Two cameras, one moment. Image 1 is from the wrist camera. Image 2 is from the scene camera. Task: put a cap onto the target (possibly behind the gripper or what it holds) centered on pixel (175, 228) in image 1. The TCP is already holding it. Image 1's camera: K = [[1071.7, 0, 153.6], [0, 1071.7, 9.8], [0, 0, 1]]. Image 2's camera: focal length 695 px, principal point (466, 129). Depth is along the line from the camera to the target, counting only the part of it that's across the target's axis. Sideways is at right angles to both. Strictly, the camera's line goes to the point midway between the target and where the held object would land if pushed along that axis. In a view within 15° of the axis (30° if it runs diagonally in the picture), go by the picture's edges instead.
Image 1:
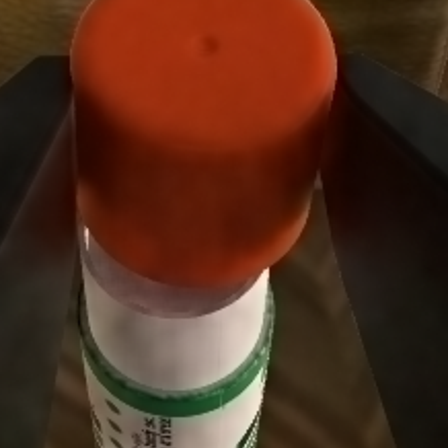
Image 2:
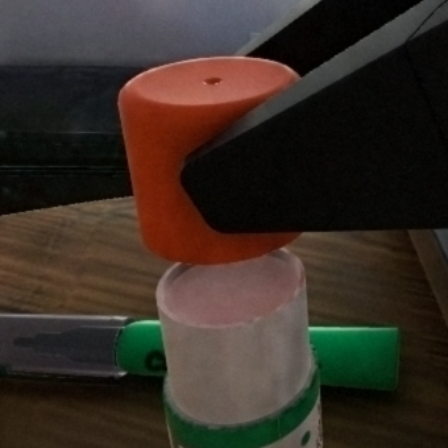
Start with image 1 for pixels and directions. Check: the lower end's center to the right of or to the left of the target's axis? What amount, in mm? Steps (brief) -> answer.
Lower end at (193, 183), target at (175, 228)
Gap along the axis ≈ 10.3 mm
Pushed straight on, it lands at (192, 231)
Its miss has a component of 16.6 px right
Scale that way ≈ 8.51 px/mm
Offset = 16.6 / 8.51 = 2.0 mm
Final answer: 2.0 mm right
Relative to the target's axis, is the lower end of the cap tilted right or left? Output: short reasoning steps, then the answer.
Lower end at (193, 183)
20 mm back along its center line: (202, 65)
If it were straight, that would be at (195, 68)
The difference has a component of 6.6 px right
At about 10.36 px/mm, that's 6.6 / 10.36 = 0.6 mm
Its rear end leans asin(0.6 / 20) = 2° that way, so its lower end points left
Final answer: Left
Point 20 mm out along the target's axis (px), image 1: (175, 128)
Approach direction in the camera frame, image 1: [0.01, 0.67, 0.74]
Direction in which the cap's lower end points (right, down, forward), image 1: [-0.02, 0.69, 0.73]
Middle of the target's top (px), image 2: (232, 280)
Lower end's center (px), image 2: (230, 219)
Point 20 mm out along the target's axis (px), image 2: (221, 171)
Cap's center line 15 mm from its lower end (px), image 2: (219, 132)
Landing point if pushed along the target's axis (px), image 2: (236, 273)
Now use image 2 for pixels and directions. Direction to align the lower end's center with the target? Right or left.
Left
